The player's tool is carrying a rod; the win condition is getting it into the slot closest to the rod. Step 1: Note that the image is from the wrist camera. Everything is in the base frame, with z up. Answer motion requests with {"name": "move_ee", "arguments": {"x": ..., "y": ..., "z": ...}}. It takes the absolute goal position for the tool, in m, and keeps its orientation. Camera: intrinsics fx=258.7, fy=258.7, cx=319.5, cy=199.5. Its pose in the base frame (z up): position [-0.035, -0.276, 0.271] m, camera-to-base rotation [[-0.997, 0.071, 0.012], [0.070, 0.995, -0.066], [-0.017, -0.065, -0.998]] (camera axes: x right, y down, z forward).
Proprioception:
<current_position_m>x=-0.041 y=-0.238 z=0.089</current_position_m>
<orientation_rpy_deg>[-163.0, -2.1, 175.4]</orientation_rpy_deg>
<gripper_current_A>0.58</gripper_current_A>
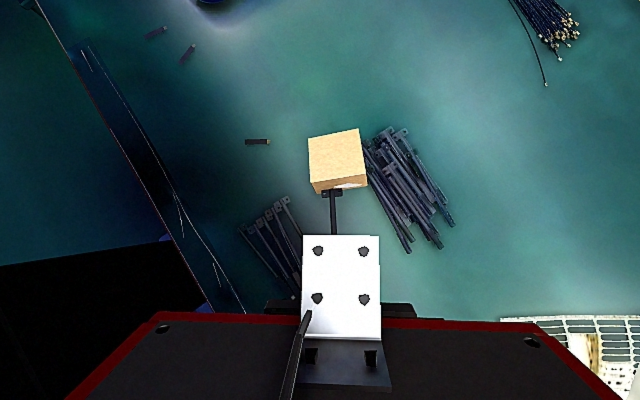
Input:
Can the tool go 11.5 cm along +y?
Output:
{"name": "move_ee", "arguments": {"x": -0.041, "y": -0.123, "z": 0.089}}
